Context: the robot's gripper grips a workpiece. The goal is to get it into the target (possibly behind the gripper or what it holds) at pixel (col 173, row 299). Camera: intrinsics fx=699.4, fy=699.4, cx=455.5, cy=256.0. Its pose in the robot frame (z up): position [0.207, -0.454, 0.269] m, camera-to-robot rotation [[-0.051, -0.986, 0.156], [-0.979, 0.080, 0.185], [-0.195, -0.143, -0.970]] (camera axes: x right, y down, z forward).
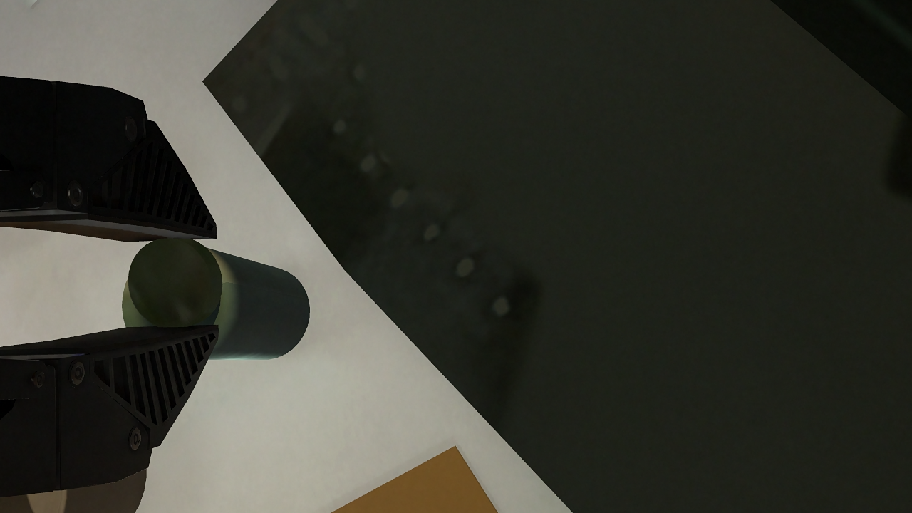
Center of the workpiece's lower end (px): (182, 281)
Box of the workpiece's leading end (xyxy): [141, 236, 223, 325]
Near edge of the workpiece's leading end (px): (223, 287)
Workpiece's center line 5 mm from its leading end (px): (171, 283)
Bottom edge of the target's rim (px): (162, 351)
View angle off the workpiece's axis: 33°
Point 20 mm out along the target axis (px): (133, 294)
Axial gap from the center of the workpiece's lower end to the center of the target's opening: 19.6 mm
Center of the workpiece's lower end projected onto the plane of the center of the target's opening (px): (217, 288)
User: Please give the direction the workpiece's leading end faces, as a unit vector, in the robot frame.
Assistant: [0.23, -0.01, -0.97]
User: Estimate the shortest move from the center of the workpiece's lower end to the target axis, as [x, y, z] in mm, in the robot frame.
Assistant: [-2.7, 15.4, 0.0]
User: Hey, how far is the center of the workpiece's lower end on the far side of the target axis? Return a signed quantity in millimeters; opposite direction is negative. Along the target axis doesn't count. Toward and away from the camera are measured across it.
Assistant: -14.5
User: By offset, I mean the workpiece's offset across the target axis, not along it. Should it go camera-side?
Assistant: No.
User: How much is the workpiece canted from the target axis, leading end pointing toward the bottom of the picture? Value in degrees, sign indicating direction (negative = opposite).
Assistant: -13
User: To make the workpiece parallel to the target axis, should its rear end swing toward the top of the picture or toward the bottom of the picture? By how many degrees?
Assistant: 13° up
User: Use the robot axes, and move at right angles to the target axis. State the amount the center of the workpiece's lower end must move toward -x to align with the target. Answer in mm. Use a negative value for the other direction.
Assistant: 2.7
